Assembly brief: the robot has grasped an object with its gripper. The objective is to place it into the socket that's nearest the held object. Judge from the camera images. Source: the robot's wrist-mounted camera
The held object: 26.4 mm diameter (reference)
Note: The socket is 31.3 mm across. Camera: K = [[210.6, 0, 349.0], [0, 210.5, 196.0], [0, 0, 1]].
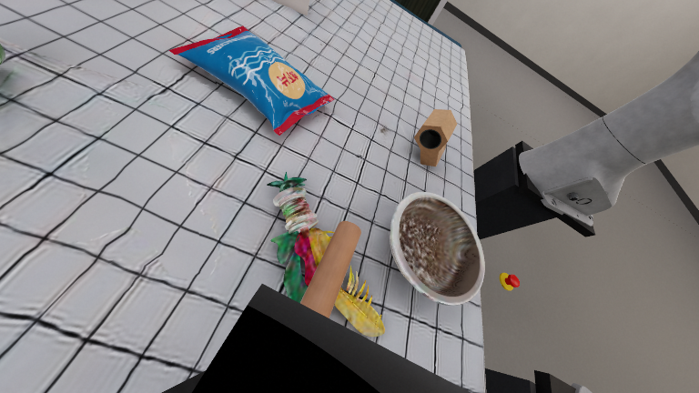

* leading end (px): [349, 228]
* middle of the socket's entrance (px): [430, 139]
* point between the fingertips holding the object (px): [287, 375]
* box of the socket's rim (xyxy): [420, 130, 440, 148]
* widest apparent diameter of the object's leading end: 25 px
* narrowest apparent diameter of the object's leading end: 13 px
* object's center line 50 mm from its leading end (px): [331, 271]
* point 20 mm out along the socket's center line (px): [426, 145]

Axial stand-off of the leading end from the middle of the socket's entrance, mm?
Can't tell exactly from this far: roughly 186 to 224 mm. A closer look would help.
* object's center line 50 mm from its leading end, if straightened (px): [321, 267]
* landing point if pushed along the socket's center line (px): [418, 133]
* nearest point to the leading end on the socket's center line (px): [366, 239]

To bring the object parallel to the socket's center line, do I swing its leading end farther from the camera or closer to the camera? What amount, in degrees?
closer, 4.3°

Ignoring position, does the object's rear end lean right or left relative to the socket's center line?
right

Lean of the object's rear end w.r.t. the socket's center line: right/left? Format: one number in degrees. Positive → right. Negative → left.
11.1
